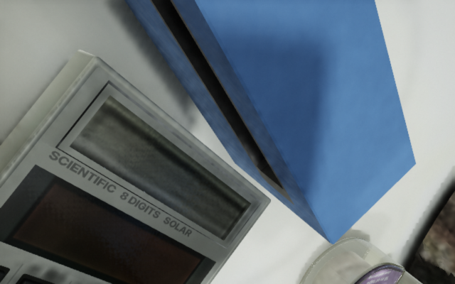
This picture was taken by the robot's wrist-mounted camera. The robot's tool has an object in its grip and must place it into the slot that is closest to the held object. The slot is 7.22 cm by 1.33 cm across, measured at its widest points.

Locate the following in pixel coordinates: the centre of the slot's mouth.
(221, 98)

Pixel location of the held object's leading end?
(191, 135)

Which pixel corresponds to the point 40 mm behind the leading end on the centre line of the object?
(92, 265)

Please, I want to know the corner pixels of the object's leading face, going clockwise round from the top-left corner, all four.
(77, 43), (97, 55), (272, 200), (249, 184)

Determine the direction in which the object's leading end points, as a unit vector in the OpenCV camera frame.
[0.60, -0.79, 0.08]

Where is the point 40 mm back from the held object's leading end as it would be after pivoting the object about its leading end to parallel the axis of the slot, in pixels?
(65, 244)

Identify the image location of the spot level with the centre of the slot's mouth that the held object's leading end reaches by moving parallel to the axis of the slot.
(227, 104)

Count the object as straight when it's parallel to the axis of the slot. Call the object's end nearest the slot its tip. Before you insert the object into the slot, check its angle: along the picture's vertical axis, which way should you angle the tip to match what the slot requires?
Down

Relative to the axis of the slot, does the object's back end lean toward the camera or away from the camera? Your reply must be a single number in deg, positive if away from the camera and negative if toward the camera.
3.6

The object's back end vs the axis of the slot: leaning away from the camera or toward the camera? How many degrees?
Away, 3.6 degrees

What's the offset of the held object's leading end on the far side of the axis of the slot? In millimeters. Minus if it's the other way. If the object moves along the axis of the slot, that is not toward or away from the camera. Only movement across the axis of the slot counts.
-1.4
